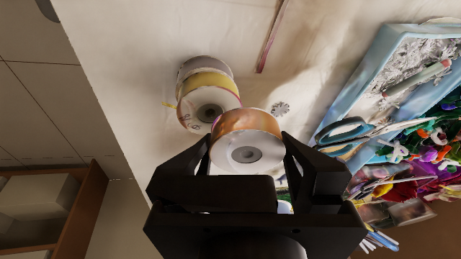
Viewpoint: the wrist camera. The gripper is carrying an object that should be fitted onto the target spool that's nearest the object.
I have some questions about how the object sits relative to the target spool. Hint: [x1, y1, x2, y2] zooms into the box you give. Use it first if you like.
[170, 60, 360, 250]
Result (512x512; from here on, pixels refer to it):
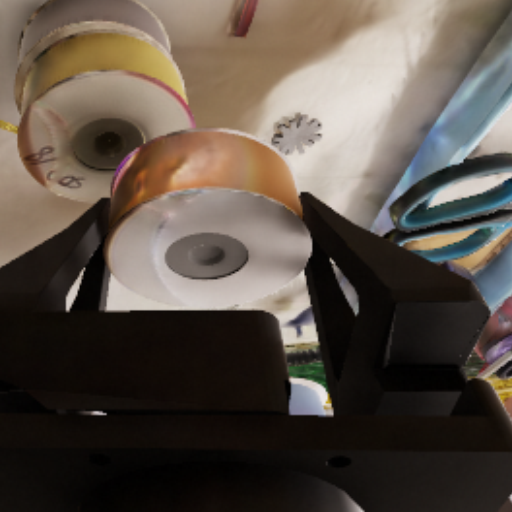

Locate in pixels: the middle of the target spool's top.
[109, 145]

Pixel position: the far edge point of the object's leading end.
[207, 250]

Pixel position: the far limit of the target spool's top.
[124, 201]

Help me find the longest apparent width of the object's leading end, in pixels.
188 px

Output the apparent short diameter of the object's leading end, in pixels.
122 px

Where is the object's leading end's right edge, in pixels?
[297, 191]

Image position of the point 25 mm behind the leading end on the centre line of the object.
[206, 254]

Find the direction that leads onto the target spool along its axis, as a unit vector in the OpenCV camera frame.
[-0.14, -0.74, 0.66]

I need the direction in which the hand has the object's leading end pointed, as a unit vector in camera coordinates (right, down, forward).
[0.01, -0.74, 0.67]

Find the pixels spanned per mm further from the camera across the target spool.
1.9

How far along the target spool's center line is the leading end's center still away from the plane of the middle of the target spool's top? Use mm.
25.6 mm

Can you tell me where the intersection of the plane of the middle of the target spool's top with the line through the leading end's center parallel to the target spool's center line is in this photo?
[190, 150]

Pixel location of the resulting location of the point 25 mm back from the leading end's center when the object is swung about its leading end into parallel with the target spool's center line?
[217, 253]

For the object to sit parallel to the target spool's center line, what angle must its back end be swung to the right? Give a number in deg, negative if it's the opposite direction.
+9

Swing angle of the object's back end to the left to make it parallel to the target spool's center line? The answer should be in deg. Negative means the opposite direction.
-9

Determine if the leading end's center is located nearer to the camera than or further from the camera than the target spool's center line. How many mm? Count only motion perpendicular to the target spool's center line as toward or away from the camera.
Further, 10.6 mm

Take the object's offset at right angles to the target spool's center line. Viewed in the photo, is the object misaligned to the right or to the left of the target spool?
Right

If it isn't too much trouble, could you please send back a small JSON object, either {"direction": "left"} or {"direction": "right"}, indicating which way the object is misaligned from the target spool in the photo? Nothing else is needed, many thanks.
{"direction": "right"}
